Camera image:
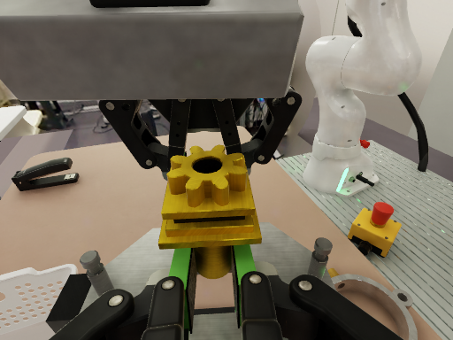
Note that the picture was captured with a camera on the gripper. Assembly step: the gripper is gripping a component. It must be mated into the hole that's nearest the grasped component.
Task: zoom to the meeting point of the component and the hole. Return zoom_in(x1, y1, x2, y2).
zoom_in(80, 80, 340, 340)
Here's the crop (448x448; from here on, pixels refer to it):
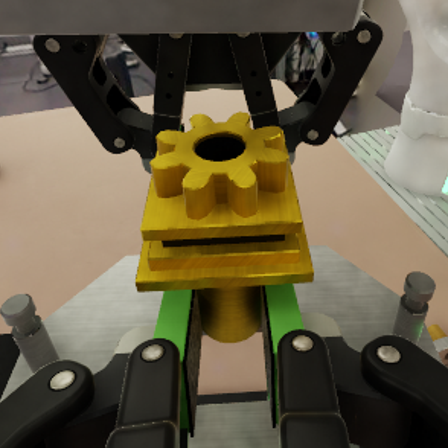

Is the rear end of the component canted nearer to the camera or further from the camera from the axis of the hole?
nearer

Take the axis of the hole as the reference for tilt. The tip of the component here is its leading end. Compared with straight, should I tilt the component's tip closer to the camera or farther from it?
Closer to the camera.

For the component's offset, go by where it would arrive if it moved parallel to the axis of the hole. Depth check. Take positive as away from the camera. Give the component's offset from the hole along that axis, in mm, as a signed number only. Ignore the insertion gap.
-7

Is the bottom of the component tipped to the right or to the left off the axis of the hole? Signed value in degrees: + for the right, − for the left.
0

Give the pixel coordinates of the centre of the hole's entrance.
[227, 354]

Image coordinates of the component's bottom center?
[231, 312]

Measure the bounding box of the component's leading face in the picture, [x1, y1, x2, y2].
[198, 285, 264, 343]

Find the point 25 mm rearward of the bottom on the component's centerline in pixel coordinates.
[227, 263]

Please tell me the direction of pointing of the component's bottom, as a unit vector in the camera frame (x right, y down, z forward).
[0.01, 0.81, 0.58]

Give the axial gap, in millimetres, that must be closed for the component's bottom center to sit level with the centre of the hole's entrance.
34 mm

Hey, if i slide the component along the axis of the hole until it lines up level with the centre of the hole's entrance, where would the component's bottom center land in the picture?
[235, 370]

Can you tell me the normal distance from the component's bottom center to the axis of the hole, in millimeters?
7
